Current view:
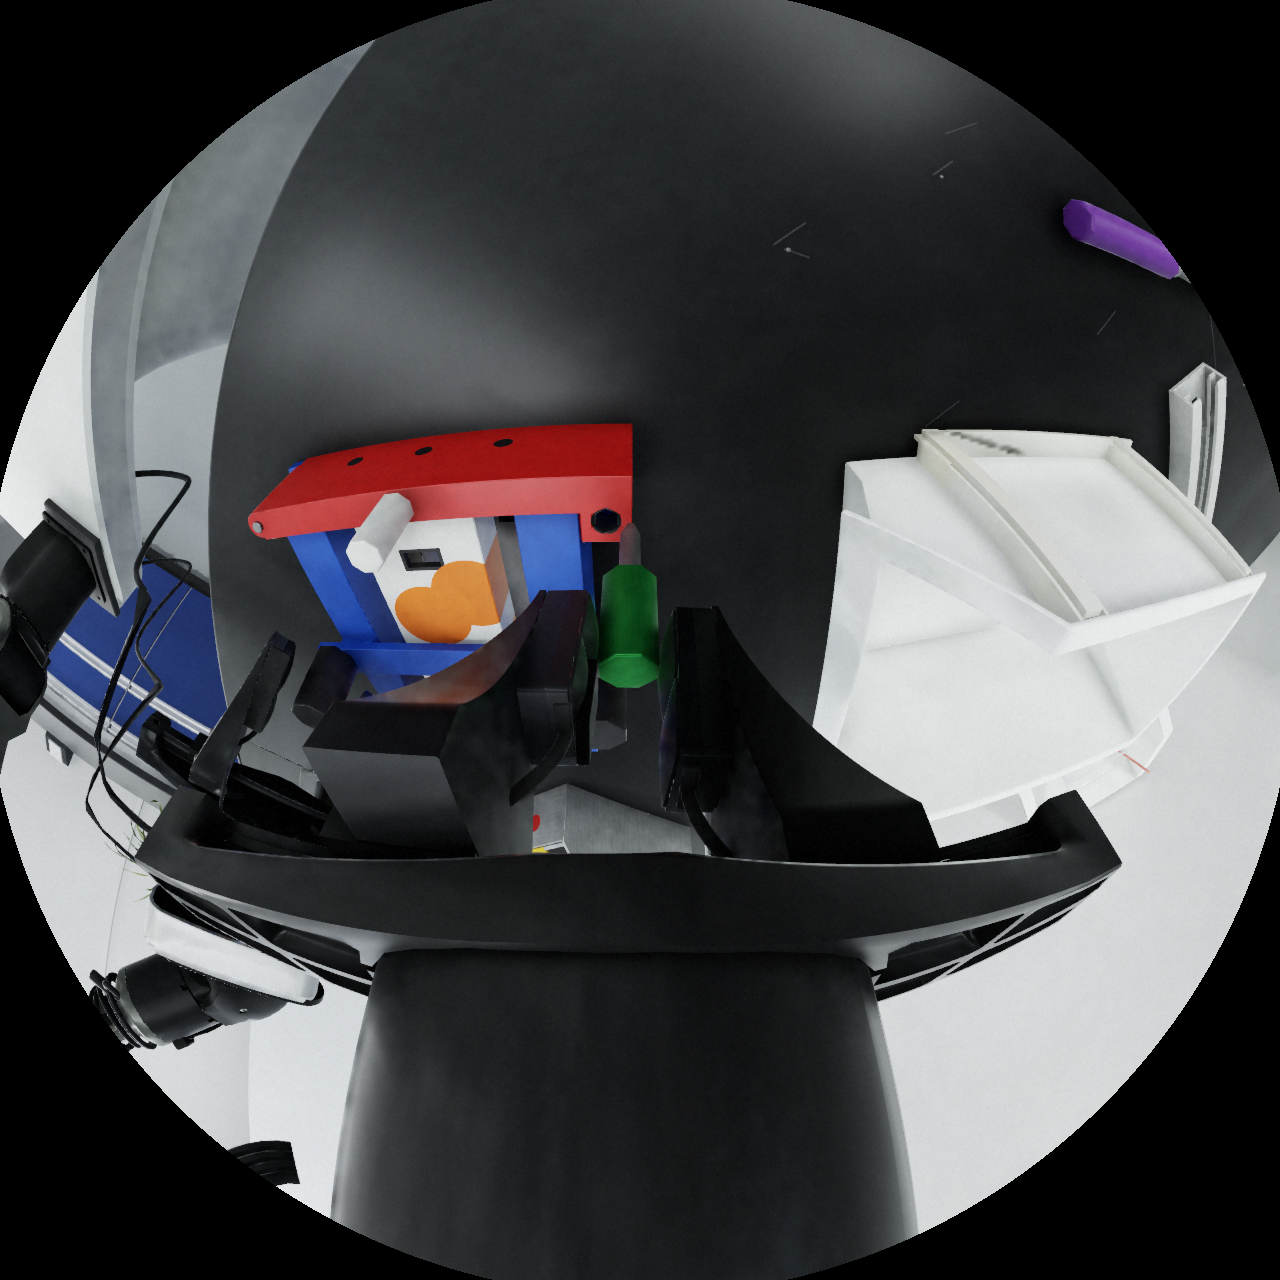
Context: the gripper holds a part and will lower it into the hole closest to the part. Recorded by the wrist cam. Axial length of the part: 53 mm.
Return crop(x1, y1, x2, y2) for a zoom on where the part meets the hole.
crop(570, 480, 700, 610)
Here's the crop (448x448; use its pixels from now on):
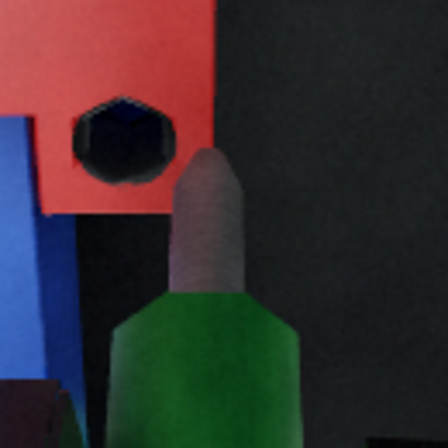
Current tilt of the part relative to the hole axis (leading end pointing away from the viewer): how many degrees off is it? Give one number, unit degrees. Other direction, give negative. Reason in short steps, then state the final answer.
If it were straight, the part would be seen about 34° from end-on
It's seen about 38° from end-on
Its back end leans 38 - 34 = 4° away from the viewer, so its leading end points toward the viewer
So: -4
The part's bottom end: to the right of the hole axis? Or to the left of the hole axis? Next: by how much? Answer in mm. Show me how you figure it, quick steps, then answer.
Leading end at (208, 158), hole at (123, 144)
Gap along the axis ≈ 2.6 mm
Pushed straight in, it lands at (208, 142)
Its miss has a component of 84.4 px to the right
Scale that way ≈ 11.17 px/mm
Offset = 84.4 / 11.17 = 7.6 mm
So: 7.6 mm right
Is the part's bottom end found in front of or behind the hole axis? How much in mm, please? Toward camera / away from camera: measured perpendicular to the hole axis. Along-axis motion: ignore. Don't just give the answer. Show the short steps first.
Leading end at (208, 158), hole at (123, 144)
Gap along the axis ≈ 2.6 mm
Pushed straight in, it lands at (208, 142)
Its miss has a component of 5.9 px toward the viewer
Scale that way ≈ 9.21 px/mm
Offset = 5.9 / 9.21 = 0.6 mm
So: 0.6 mm in front
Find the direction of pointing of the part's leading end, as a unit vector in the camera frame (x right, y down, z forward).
[0.00, -0.80, 0.60]
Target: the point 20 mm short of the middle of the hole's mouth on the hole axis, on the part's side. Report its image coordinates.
(112, 282)
